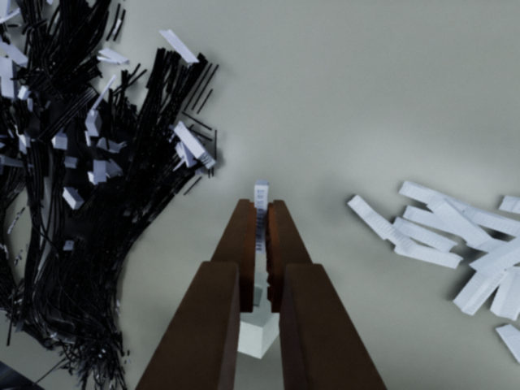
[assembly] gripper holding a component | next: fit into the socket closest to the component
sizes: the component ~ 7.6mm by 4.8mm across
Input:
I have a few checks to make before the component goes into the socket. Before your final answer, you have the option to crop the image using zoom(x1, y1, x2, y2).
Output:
zoom(160, 210, 320, 370)
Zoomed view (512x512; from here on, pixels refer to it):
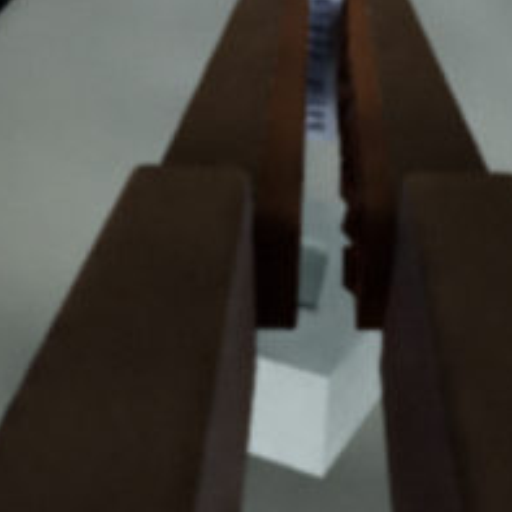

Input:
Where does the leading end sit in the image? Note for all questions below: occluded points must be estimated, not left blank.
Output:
[319, 121]

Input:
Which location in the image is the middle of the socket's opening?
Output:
[299, 269]

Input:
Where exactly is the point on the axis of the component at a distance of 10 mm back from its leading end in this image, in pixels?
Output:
[321, 62]

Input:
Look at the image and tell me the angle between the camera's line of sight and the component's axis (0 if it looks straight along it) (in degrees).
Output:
48°

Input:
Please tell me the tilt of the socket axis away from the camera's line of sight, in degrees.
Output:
33°

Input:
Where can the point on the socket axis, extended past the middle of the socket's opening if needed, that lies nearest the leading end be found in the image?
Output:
[301, 118]

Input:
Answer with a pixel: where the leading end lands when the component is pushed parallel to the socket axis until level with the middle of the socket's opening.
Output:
[314, 272]

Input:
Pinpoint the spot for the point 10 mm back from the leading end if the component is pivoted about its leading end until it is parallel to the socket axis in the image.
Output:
[321, 63]

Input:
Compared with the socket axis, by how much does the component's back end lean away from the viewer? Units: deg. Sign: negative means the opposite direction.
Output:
1

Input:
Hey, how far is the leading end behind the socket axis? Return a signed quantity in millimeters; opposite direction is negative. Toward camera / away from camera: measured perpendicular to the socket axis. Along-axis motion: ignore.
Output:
-0.5

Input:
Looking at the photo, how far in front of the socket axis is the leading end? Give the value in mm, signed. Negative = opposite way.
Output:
0.5

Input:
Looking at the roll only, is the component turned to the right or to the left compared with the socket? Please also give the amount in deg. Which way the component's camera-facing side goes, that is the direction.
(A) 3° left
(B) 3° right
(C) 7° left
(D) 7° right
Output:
D
